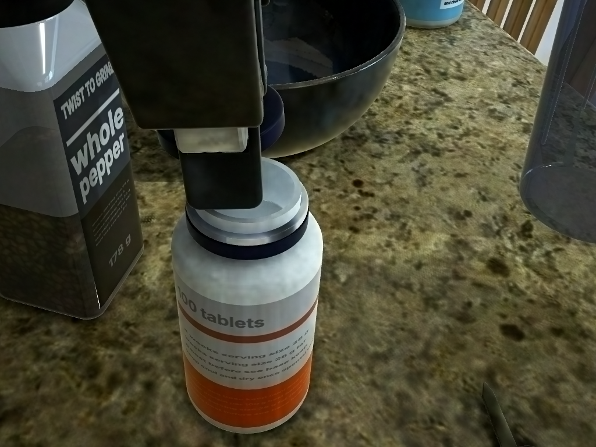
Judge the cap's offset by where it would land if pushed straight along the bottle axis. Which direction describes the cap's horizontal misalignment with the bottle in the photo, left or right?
Left

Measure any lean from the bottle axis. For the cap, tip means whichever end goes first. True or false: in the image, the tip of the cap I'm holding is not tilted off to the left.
True

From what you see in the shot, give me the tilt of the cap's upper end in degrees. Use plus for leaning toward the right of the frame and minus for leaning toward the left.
-7°

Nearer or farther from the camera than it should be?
farther
